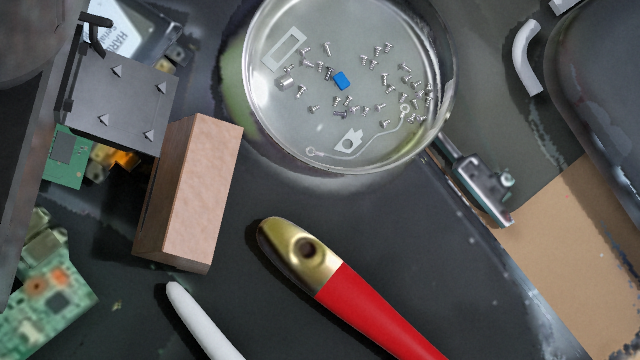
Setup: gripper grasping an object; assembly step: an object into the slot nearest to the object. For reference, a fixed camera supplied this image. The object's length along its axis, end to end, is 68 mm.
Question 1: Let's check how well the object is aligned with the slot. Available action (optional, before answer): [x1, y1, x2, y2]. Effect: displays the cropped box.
[0, 70, 200, 270]
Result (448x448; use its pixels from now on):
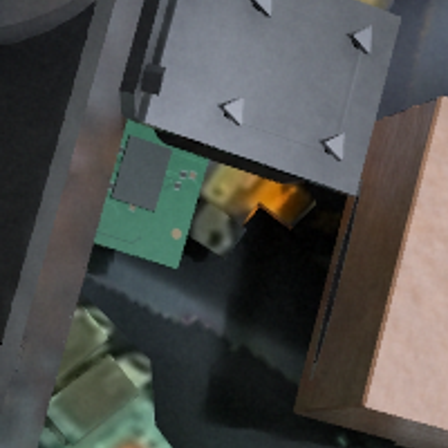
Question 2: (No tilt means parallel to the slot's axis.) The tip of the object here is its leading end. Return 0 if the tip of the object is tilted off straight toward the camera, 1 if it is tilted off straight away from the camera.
1
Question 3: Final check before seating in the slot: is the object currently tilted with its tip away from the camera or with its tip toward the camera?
It is tilted with its tip 3° away from the camera.
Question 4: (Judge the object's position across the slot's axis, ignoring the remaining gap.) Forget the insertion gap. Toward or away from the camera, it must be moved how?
Toward the camera
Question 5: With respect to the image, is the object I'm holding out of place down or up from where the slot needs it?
up
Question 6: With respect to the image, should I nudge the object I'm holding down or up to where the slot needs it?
down
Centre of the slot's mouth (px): (336, 278)
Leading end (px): (199, 188)
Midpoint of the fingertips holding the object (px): (29, 129)
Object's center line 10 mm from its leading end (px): (146, 170)
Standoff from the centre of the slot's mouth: 26.8 mm
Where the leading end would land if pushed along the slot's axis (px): (341, 231)
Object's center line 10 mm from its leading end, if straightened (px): (145, 171)
